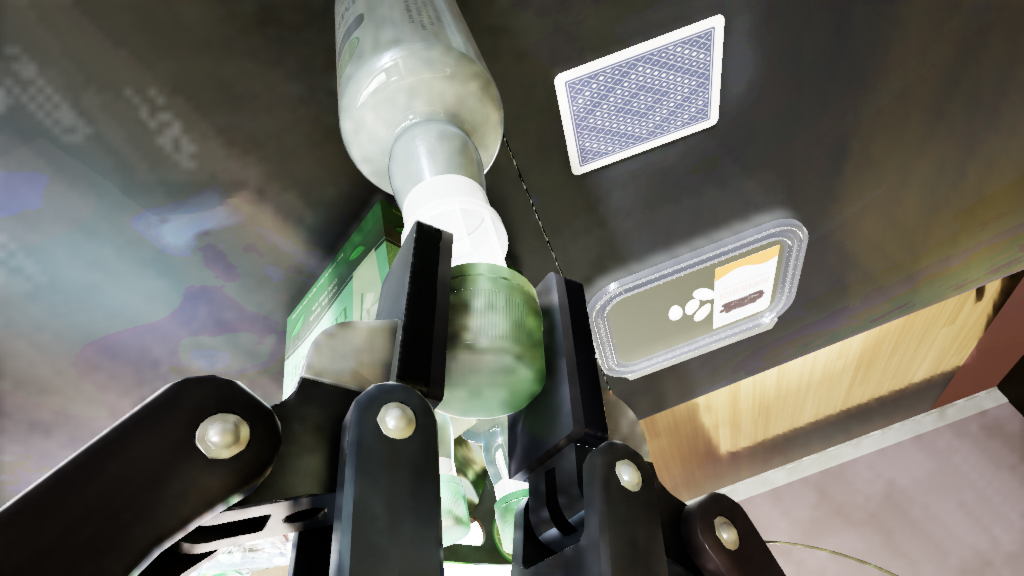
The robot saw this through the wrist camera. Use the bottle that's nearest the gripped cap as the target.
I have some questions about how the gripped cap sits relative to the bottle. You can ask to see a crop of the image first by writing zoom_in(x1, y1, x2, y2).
zoom_in(340, 210, 590, 460)
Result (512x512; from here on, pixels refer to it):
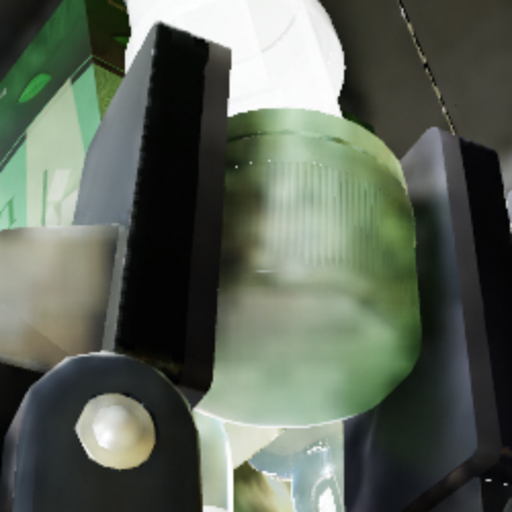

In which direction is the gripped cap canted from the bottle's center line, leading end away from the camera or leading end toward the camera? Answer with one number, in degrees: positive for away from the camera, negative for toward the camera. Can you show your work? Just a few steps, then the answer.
If it were straight, the gripped cap would be seen about 49° from end-on
It's seen about 47° from end-on
Its tail end leans 49 - 47 = 2° toward the camera, so its leading end points away from the camera
=> 2

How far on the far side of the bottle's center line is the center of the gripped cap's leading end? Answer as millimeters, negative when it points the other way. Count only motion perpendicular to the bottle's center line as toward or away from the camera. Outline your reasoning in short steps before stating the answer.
Leading end at x=284, y=195, bottle at x=255, y=150
Gap along the axis ≈ 5.1 mm
Pushed straight on, it lands at x=275, y=160
Its miss has a component of 13.9 px away from the camera
Scale that way ≈ 6.5 px/mm
Offset = 13.9 / 6.5 = 2.1 mm
=> 2.1

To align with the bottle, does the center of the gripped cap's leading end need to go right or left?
left

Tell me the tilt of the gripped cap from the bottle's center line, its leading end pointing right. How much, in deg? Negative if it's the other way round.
12

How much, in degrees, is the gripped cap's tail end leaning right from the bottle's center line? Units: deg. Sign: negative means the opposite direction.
-12
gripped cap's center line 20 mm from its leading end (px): x=282, y=359
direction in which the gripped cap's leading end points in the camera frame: [-0.03, -0.71, 0.70]
